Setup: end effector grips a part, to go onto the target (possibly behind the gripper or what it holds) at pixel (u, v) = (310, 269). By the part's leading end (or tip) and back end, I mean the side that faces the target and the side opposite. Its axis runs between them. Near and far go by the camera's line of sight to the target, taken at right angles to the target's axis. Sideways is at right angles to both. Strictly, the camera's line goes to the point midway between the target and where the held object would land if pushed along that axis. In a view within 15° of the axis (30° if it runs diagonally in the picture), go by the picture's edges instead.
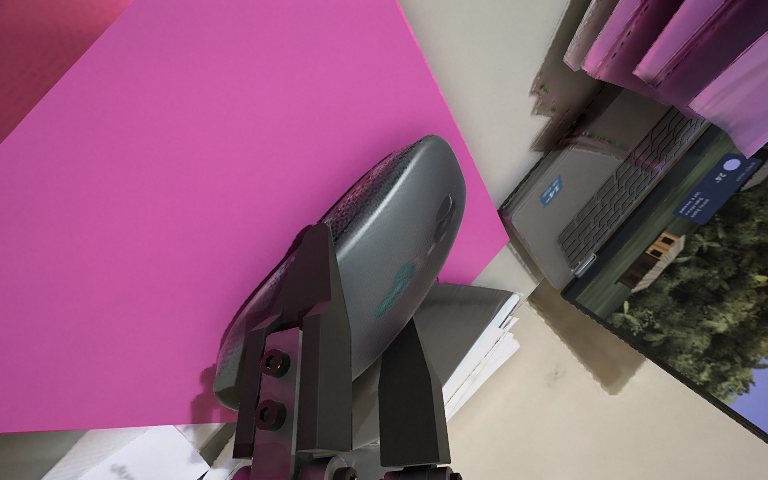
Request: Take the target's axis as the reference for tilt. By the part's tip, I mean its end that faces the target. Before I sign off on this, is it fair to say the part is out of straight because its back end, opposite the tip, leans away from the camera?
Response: No
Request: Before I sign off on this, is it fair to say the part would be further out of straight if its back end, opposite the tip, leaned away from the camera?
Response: No
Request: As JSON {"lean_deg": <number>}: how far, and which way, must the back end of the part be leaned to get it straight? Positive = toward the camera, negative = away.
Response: {"lean_deg": -6.1}
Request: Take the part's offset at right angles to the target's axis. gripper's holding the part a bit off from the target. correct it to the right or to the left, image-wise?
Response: to the left
